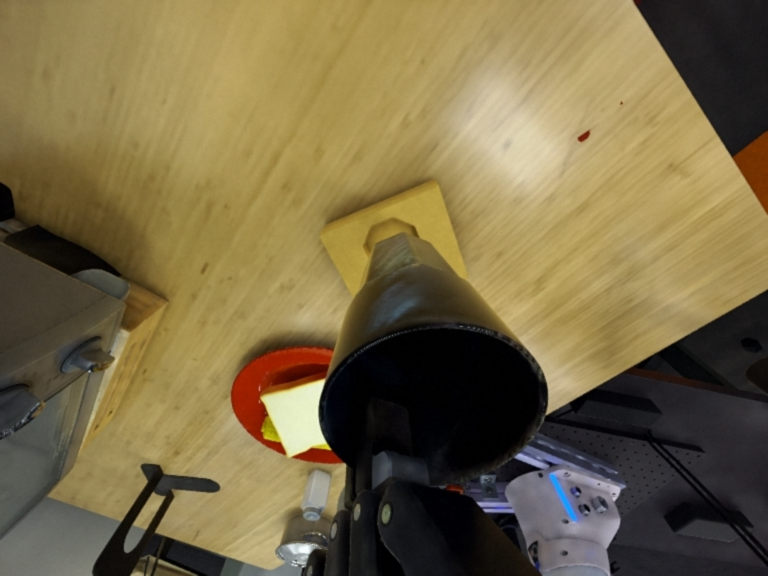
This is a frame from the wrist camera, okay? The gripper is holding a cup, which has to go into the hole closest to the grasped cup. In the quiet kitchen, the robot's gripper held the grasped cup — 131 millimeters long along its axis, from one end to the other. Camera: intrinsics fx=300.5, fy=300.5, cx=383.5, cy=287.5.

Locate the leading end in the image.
[402, 268]

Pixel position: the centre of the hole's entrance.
[392, 246]

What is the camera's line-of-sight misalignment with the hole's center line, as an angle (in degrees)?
22

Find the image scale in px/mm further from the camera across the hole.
0.9

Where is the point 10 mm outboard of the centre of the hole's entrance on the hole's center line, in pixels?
[392, 250]

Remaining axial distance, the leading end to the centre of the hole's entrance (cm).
Can't tell exactly from this far: roughly 7.90 to 11.10 cm. A closer look would help.

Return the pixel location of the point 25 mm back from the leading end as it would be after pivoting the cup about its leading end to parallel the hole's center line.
[402, 285]

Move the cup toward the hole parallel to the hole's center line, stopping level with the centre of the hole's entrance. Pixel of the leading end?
[400, 230]

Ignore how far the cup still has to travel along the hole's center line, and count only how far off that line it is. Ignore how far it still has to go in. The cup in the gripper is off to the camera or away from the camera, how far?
To the camera, 16.9 mm.

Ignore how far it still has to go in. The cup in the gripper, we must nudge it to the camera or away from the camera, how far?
Away from the camera, 16.9 mm.

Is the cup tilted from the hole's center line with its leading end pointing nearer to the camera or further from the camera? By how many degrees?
3° further
